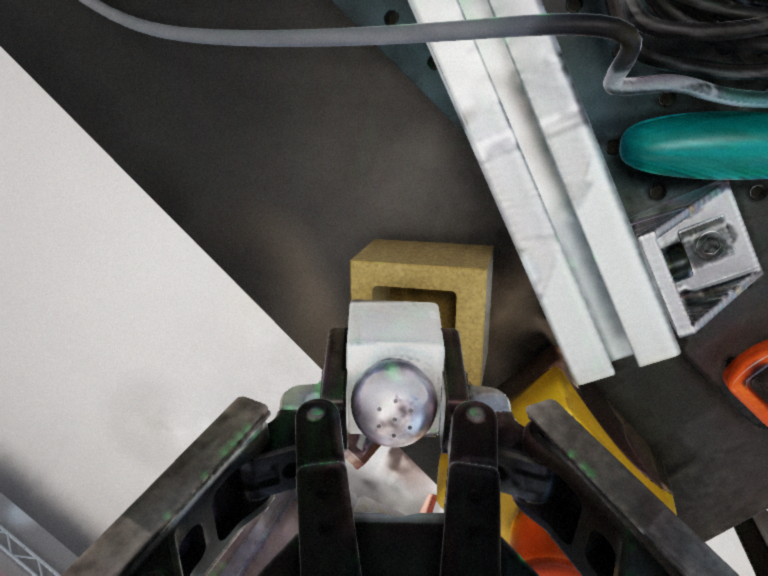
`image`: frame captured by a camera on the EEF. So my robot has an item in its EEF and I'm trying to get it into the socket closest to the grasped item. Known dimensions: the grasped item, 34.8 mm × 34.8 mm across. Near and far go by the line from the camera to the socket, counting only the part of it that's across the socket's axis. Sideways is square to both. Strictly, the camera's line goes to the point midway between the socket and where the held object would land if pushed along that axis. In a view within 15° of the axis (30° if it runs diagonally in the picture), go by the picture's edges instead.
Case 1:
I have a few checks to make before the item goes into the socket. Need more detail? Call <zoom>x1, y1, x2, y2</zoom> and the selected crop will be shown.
<zoom>180, 226, 530, 576</zoom>
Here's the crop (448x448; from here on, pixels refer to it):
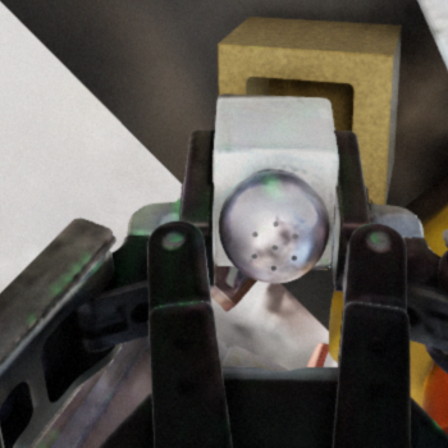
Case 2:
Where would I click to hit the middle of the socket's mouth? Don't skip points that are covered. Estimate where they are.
x=298, y=131
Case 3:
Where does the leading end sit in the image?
x=271, y=149
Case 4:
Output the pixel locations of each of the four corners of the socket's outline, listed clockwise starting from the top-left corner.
x=246, y=75, x=354, y=83, x=350, y=185, x=246, y=175
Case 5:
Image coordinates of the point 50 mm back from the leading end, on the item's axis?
x=273, y=201
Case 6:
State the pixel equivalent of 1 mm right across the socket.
3.1
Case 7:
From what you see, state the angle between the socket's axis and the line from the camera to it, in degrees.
24°
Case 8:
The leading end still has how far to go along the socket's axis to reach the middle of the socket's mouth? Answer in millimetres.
16 mm
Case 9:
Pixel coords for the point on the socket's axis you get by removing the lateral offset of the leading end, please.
x=288, y=149
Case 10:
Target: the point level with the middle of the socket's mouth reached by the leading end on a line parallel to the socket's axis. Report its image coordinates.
x=282, y=131
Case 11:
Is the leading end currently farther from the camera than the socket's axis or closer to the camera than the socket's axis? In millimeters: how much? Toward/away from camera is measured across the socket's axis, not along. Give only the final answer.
farther, 3 mm
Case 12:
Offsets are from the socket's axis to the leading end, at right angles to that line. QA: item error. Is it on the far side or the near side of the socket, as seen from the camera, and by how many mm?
Far side, 3 mm
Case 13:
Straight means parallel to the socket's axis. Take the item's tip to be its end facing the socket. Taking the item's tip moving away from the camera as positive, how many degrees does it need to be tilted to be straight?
-13°
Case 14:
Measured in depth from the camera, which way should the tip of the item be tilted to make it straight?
Toward the camera
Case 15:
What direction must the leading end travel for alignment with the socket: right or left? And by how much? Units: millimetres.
right, 4 mm
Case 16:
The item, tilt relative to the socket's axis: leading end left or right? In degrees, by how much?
left, 8°
